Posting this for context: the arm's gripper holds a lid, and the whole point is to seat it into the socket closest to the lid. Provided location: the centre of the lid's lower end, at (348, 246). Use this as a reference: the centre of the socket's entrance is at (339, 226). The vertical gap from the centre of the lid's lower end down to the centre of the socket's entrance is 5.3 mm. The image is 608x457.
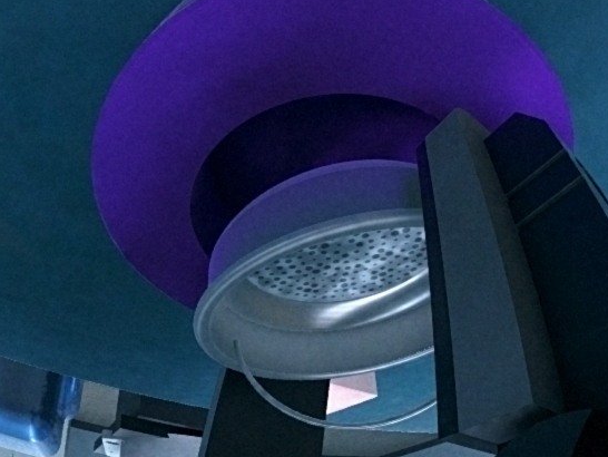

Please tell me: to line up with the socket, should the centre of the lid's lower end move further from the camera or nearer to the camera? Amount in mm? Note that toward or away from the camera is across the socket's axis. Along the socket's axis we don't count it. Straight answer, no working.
Further, 0.3 mm
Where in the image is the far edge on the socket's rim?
(347, 302)
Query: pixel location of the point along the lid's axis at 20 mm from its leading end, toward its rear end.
(373, 355)
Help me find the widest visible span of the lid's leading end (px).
245 px
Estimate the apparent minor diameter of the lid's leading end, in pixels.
145 px
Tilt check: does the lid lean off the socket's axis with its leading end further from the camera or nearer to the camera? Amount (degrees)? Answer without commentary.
Nearer, 5°
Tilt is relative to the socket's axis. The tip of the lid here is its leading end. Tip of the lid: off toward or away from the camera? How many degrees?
Toward, 5°
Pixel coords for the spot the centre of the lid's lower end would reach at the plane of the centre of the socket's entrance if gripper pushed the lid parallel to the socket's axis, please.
(345, 224)
